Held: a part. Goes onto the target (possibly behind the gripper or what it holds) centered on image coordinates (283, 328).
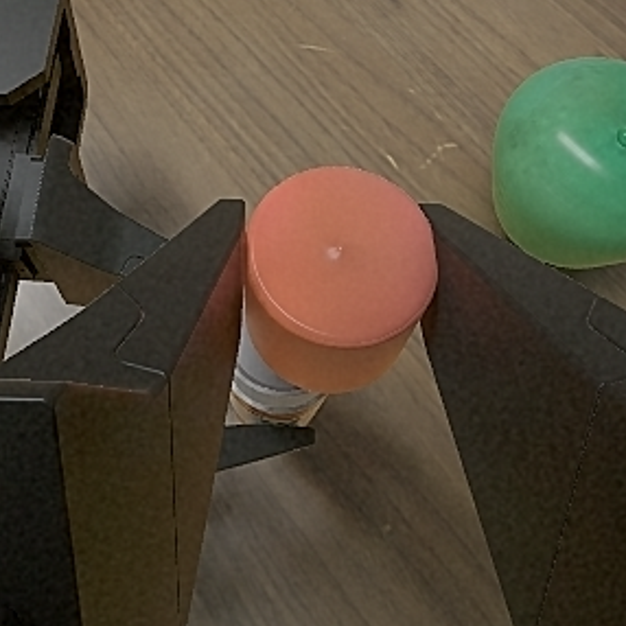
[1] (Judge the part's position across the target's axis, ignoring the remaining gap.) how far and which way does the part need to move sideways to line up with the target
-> 6.6 mm left
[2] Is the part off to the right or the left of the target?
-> It's off to the right.
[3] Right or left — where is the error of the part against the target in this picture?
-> Right
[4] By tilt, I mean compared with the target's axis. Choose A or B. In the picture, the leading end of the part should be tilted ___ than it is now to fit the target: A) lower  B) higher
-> B
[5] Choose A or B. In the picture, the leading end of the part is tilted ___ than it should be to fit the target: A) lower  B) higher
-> A
